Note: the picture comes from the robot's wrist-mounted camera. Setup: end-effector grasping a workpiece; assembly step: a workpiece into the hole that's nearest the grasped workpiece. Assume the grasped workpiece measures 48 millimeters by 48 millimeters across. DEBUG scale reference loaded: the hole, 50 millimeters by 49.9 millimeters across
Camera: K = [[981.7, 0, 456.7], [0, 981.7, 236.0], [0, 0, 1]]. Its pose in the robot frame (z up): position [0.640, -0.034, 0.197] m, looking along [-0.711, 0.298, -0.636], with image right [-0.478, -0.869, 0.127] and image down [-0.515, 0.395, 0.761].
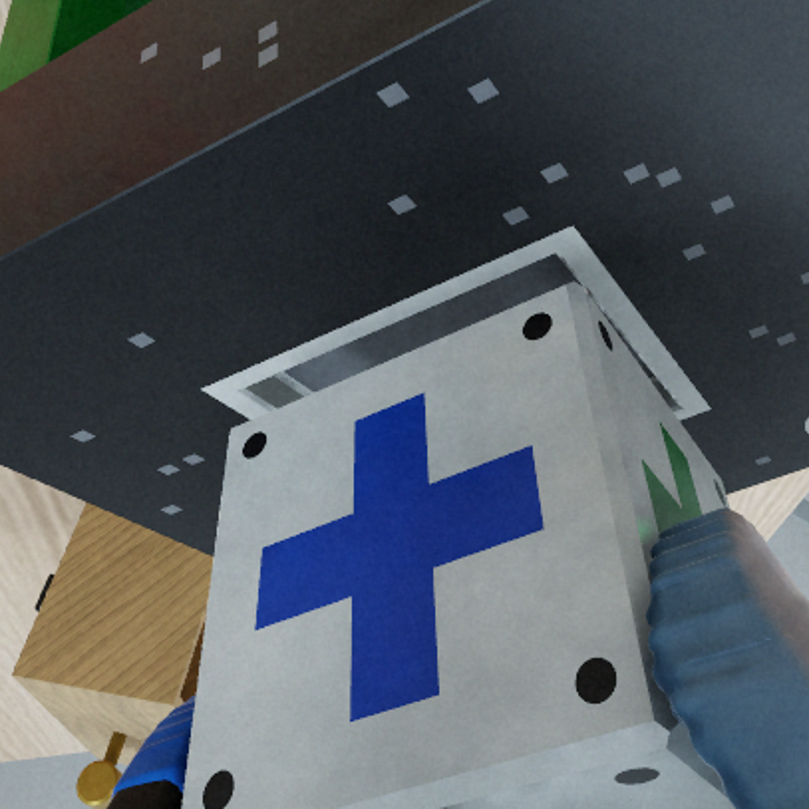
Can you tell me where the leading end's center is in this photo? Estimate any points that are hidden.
(487, 451)

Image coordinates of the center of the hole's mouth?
(476, 399)

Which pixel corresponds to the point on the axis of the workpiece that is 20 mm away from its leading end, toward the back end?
(502, 596)

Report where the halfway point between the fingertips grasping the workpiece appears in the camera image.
(454, 620)

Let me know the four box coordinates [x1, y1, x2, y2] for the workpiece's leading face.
[222, 269, 722, 580]

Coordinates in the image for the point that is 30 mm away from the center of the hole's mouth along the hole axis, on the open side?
(507, 594)

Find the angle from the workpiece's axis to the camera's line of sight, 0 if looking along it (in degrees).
55

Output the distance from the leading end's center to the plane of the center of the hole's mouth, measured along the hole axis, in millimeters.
16.7

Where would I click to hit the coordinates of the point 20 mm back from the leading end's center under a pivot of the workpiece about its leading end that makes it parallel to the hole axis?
(512, 605)

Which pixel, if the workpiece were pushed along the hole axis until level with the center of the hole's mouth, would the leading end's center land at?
(470, 344)

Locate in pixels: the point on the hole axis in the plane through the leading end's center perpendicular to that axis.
(492, 501)

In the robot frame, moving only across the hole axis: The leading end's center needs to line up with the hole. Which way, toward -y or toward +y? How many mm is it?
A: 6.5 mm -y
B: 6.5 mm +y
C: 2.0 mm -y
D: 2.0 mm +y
B

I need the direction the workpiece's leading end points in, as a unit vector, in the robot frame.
[-0.14, 0.01, -0.99]

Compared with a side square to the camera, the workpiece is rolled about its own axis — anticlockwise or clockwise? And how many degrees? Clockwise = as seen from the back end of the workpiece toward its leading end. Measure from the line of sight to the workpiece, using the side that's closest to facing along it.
25° anticlockwise

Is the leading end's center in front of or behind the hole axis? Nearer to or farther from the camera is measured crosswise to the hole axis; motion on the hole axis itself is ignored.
In front

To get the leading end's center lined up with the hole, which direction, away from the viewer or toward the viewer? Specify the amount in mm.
15.5 mm away

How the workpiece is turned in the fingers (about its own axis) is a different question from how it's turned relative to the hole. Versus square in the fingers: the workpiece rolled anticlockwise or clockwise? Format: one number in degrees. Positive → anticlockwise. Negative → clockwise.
-1

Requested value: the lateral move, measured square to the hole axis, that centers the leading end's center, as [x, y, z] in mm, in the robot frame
[-14.1, 6.5, 0.0]

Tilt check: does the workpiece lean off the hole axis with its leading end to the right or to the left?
Right

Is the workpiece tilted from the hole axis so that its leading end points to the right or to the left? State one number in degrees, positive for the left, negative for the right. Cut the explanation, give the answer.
-3

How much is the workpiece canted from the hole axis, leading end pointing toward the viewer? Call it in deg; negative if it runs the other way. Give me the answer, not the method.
-8
